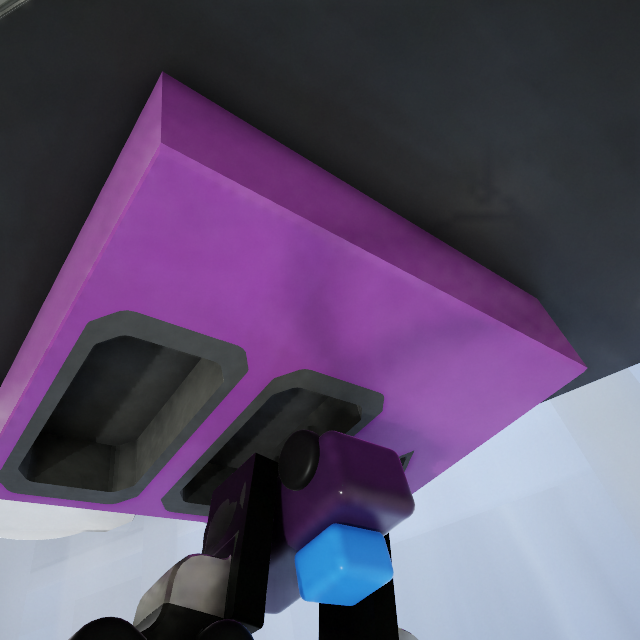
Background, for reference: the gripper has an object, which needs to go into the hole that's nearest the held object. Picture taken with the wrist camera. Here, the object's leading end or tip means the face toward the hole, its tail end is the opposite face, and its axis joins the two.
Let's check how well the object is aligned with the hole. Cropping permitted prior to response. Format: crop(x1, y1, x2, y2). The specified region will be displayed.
crop(100, 240, 460, 600)
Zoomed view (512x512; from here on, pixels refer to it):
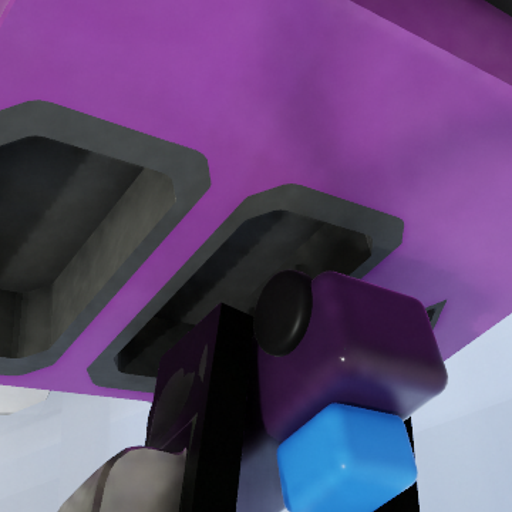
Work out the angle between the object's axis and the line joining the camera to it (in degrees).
59°
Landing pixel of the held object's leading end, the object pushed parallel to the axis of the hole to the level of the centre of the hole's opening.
[267, 303]
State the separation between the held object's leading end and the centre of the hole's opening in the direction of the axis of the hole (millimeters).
10 mm
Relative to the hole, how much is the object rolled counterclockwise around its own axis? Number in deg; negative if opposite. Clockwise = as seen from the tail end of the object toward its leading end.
-1
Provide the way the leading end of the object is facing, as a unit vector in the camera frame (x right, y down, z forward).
[-0.19, -0.65, 0.74]
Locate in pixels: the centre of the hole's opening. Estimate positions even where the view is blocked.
[238, 308]
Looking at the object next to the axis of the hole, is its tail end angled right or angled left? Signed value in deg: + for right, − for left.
-1
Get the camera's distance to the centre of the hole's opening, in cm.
15.2 cm
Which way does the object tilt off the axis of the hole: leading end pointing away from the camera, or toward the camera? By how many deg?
away, 4°
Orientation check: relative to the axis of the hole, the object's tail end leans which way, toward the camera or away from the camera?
toward
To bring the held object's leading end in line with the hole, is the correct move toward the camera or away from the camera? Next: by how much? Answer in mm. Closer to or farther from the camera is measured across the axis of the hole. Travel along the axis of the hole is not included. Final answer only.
0 mm
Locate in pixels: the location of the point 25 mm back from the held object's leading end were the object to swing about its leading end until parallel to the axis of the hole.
[300, 484]
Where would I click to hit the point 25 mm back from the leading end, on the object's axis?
[297, 481]
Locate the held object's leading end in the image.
[275, 347]
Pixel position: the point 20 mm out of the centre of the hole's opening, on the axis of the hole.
[253, 406]
